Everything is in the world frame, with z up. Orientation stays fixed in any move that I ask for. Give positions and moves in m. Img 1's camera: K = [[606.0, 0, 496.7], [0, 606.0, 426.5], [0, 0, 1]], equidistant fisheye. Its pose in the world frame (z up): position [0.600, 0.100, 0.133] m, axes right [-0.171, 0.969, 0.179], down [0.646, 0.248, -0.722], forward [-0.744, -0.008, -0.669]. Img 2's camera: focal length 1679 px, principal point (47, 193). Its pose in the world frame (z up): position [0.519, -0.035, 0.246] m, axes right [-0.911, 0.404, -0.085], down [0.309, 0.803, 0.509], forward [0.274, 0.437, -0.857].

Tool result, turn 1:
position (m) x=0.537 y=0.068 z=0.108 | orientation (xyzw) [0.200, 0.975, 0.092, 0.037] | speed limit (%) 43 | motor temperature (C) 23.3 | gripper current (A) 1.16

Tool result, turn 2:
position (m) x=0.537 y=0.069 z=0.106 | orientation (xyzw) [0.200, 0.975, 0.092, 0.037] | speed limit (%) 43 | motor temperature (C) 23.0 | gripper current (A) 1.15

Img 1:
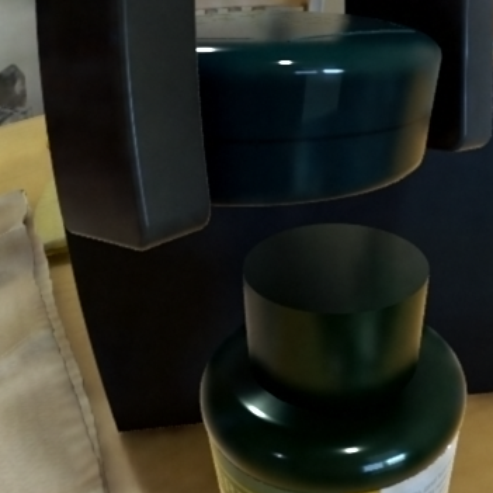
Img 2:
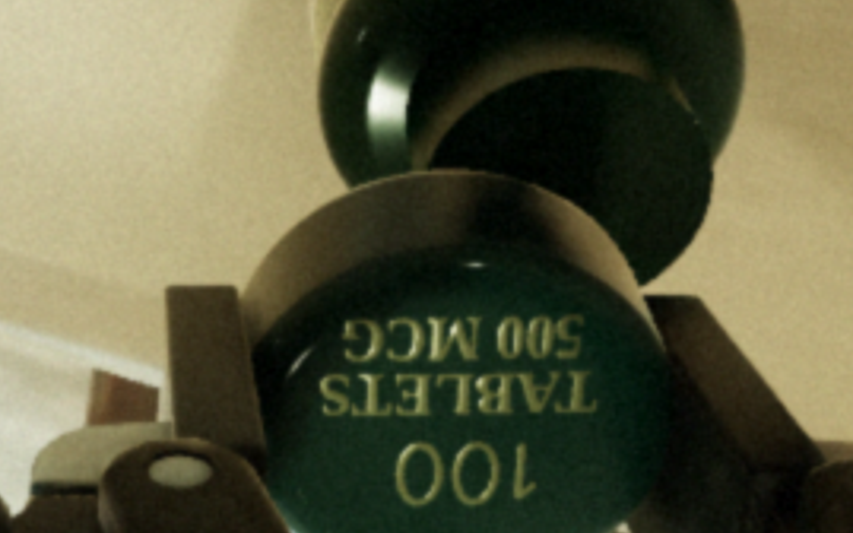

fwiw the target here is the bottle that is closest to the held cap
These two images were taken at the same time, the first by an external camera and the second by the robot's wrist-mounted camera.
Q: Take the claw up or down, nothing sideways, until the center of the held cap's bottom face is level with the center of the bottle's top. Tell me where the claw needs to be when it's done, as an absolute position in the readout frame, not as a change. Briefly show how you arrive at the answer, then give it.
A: Now at x=0.537 y=0.069 z=0.106
Move by x=0.000 y=0.000 z=-0.024
x: 0.537 + 0.000 = 0.537
y: 0.069 + 0.000 = 0.069
z: 0.106 - 0.024 = 0.082
Final answer: x=0.537 y=0.069 z=0.082

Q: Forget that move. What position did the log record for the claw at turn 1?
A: x=0.537 y=0.068 z=0.108
